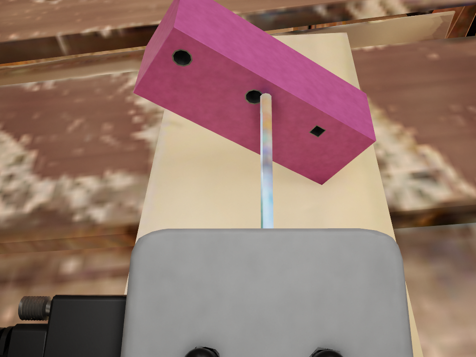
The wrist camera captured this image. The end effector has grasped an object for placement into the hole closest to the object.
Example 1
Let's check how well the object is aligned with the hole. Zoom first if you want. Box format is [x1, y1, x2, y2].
[210, 60, 310, 160]
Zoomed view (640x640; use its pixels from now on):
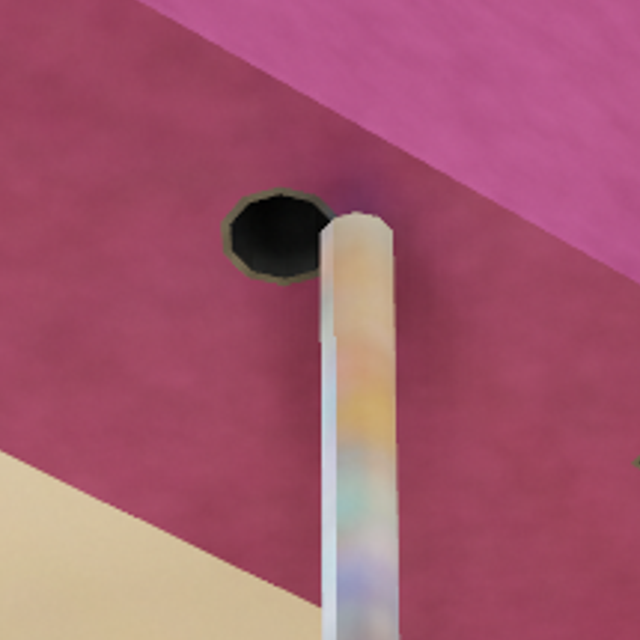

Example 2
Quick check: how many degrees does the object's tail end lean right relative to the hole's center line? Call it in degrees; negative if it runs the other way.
1

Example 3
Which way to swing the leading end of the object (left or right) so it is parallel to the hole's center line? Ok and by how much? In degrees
1° right

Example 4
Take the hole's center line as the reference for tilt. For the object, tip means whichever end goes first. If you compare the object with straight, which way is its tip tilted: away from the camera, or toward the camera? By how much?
Toward the camera, 6 degrees

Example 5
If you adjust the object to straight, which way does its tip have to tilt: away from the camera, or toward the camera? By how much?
Away from the camera, 6 degrees

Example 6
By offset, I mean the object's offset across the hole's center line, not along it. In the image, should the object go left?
Yes

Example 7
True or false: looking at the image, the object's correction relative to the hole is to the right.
False

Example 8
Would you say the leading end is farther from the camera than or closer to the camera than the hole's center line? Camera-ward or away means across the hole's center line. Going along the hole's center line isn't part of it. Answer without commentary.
Closer

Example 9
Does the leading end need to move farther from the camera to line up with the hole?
Yes
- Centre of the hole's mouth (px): [282, 237]
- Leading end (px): [356, 226]
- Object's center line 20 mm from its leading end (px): [358, 397]
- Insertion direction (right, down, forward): [0.04, -0.75, 0.66]
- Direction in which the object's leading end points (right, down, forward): [0.03, -0.81, 0.58]
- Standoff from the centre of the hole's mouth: 1.3 mm
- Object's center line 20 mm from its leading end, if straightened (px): [356, 379]
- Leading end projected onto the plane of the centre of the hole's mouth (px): [356, 216]
